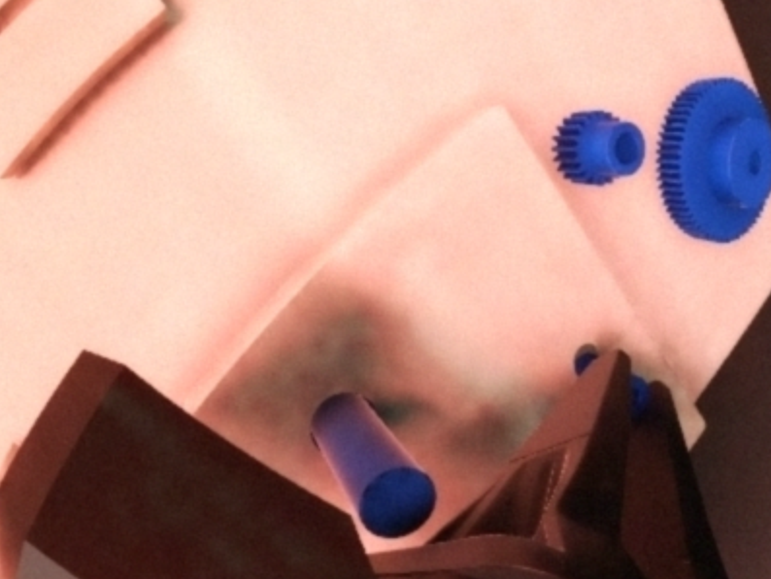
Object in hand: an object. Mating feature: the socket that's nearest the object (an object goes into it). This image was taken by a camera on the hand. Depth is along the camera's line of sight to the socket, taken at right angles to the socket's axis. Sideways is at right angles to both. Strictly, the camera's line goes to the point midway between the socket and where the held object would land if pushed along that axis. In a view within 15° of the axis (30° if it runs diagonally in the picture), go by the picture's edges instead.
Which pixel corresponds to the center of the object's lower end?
(586, 365)
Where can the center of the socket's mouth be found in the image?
(586, 357)
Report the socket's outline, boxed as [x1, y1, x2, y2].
[574, 343, 597, 371]
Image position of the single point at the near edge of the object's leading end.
(575, 359)
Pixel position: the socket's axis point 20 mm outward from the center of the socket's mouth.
(632, 379)
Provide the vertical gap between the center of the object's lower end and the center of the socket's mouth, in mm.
2 mm
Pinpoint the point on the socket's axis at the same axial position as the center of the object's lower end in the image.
(589, 359)
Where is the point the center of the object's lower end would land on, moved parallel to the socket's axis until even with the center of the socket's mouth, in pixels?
(583, 363)
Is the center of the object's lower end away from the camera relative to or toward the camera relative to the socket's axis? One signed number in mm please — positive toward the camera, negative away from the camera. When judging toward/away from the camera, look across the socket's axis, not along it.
0
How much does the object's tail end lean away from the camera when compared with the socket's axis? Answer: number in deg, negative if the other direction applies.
-16
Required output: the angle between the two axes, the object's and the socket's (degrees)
18°
